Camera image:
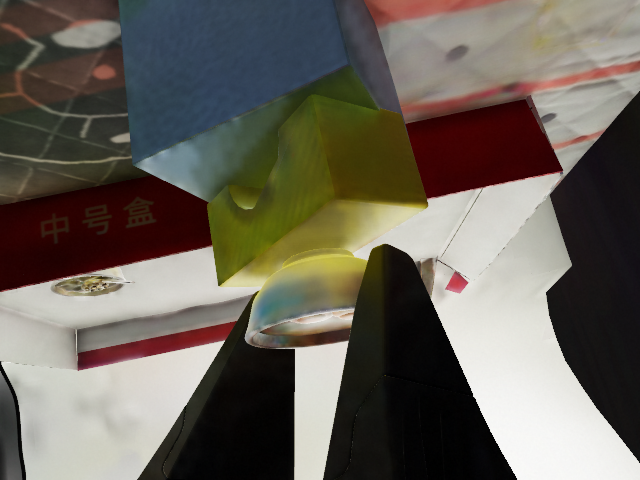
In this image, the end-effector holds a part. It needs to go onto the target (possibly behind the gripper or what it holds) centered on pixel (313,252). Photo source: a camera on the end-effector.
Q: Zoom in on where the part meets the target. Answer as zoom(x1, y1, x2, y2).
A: zoom(140, 120, 480, 460)
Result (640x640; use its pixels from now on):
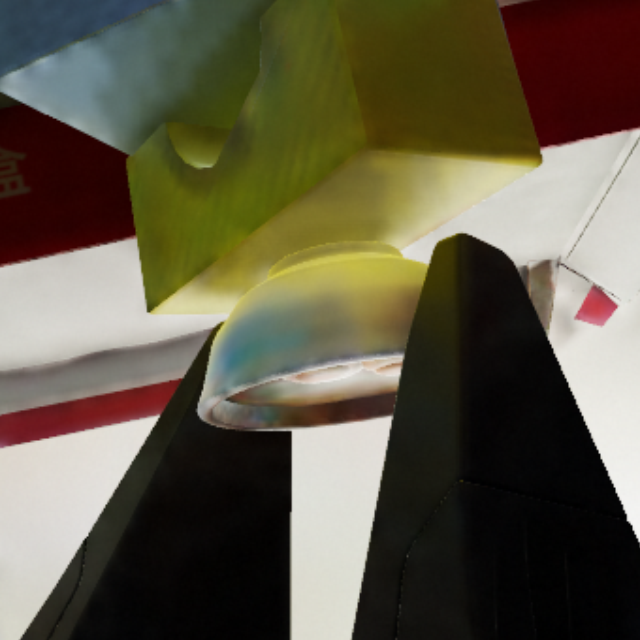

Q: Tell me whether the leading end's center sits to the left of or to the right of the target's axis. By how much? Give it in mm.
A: right, 1 mm

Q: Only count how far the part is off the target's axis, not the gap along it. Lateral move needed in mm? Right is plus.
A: -1 mm

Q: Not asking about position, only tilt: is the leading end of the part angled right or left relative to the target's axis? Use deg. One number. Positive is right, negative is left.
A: 3

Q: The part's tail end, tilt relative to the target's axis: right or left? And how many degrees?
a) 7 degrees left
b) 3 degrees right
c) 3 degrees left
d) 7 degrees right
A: c

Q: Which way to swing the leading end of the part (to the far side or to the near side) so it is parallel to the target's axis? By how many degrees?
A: near side, 2 degrees
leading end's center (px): (335, 265)
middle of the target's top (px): (326, 249)
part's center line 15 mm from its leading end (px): (351, 368)
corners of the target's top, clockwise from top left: (143, 317), (368, 144), (550, 166), (301, 315)
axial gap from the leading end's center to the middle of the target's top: 2 mm
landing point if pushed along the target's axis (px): (332, 252)
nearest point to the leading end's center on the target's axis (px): (329, 262)
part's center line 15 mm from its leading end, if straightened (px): (356, 368)
